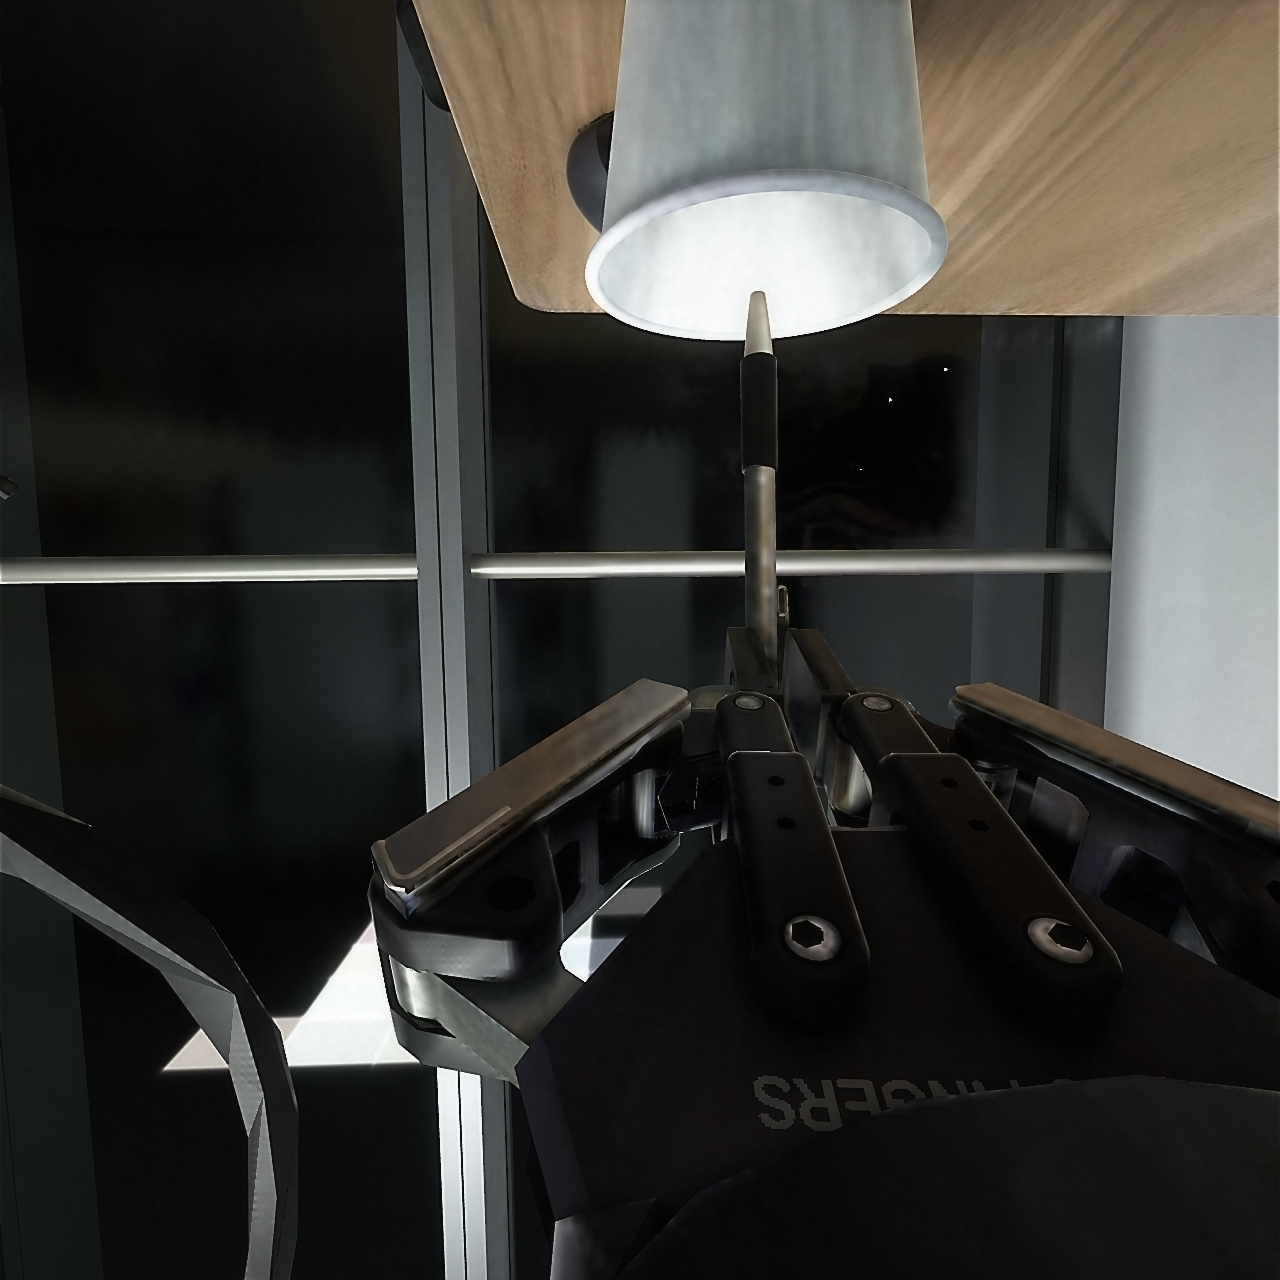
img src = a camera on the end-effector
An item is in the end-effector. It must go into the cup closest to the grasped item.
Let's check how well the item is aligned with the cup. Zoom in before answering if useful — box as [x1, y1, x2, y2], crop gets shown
[460, 0, 1150, 690]
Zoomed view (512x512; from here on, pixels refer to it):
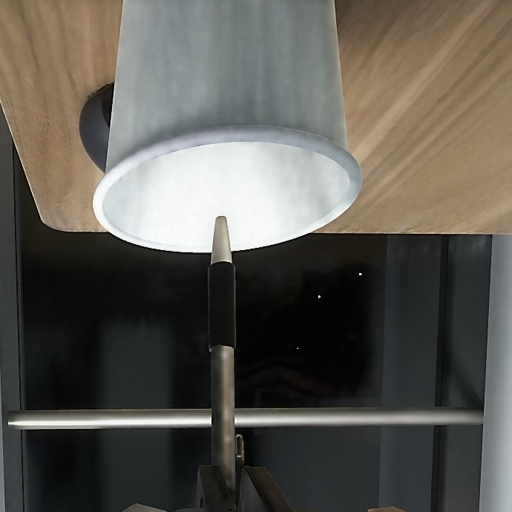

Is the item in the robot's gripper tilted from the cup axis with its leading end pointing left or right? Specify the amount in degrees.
Left, 1°

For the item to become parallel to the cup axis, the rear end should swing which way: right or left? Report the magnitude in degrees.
Left, 1°

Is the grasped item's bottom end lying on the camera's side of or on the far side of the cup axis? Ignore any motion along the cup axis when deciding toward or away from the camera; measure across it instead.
Far side

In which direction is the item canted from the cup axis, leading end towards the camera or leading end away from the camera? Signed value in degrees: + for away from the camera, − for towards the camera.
12

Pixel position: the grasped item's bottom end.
[220, 219]

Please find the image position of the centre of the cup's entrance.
[221, 209]

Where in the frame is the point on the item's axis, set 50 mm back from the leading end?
[222, 353]

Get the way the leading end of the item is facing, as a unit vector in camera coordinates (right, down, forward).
[0.01, -0.99, 0.12]

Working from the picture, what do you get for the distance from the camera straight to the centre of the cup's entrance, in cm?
20.3 cm

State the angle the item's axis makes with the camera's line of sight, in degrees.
57°

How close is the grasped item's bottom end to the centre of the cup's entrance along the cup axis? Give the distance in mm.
1.1 mm

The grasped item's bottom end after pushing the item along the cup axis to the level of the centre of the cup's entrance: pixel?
[220, 215]

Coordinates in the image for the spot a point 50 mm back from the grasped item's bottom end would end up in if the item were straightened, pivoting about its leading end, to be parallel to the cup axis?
[220, 360]
